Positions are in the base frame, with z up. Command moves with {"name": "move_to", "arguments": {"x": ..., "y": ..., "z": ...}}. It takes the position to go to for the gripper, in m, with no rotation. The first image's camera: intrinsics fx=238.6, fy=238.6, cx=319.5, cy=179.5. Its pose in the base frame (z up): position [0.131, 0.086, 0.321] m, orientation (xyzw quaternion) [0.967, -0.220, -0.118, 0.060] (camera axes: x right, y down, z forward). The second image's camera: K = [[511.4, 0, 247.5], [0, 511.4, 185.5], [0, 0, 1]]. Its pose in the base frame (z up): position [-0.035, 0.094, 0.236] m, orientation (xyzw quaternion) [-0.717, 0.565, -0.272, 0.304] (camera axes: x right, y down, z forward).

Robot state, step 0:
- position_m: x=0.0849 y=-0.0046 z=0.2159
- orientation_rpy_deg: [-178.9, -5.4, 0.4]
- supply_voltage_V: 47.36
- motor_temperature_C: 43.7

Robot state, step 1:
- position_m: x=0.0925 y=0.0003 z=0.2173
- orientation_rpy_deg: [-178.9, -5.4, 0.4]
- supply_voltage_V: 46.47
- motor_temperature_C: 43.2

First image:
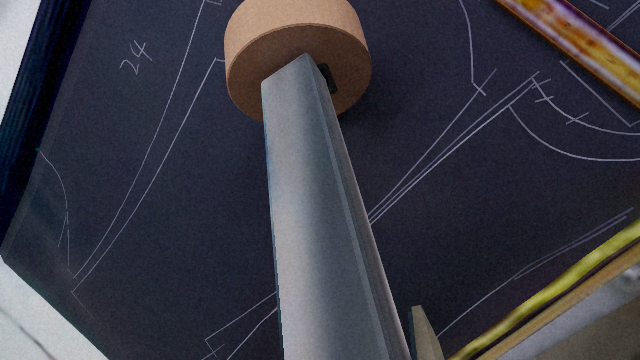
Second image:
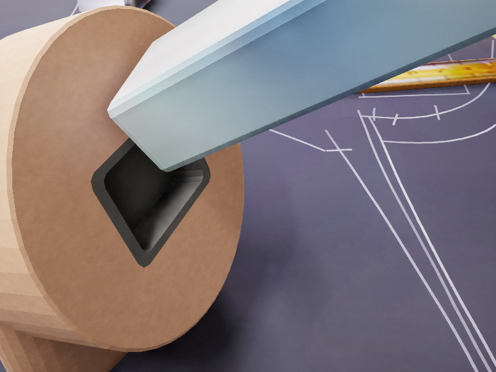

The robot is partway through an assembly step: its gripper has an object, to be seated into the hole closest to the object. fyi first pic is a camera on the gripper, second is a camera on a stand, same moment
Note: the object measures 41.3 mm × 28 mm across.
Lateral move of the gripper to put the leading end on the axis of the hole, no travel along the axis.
{"name": "move_to", "arguments": {"x": 0.0888, "y": -0.0102, "z": 0.1928}}
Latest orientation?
[-178.9, -5.4, 0.4]
